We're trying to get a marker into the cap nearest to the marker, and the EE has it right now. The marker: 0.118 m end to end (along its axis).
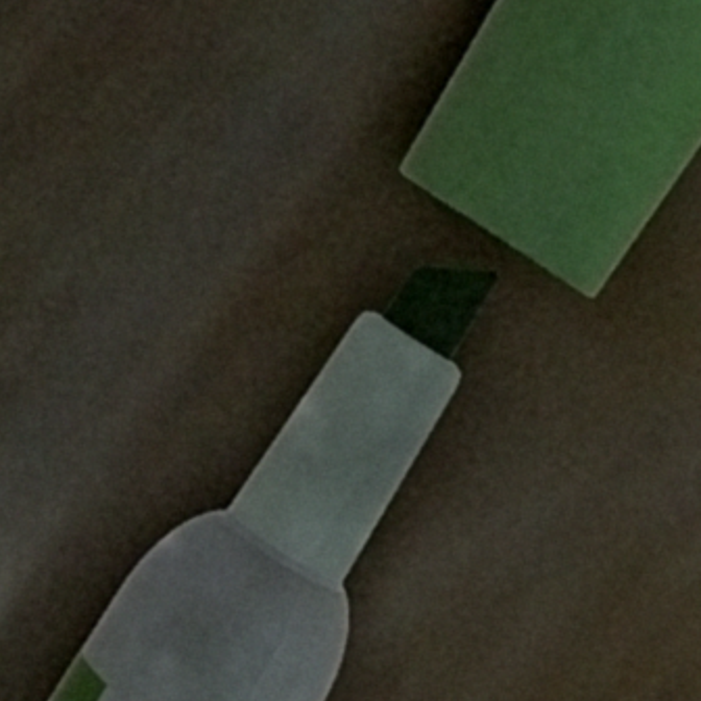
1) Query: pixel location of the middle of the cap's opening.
(495, 235)

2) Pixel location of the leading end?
(480, 261)

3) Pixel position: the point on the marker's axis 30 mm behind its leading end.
(241, 638)

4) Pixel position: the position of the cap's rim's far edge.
(495, 235)

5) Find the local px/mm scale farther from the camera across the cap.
0.0

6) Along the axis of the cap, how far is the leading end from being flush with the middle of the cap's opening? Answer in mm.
2.0 mm

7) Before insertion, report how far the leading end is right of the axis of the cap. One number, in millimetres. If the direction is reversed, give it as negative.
0.1

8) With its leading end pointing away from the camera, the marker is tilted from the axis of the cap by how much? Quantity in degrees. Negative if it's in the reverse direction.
1
